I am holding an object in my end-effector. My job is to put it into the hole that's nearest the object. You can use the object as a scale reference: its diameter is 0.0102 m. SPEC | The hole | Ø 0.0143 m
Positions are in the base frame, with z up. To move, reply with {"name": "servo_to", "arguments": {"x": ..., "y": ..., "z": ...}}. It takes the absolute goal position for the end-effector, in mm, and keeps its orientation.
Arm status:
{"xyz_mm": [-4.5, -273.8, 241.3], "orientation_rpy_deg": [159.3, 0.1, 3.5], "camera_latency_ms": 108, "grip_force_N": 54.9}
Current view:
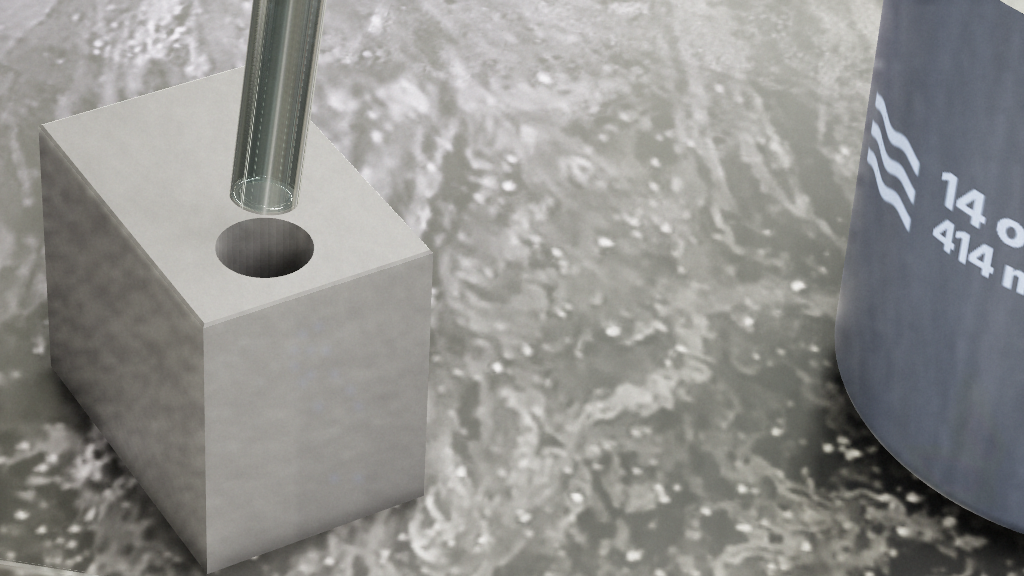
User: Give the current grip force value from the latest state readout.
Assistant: 54.9 N
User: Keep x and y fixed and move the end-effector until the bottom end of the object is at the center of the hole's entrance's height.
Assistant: {"name": "servo_to", "arguments": {"x": -4.5, "y": -273.8, "z": 234.9}}
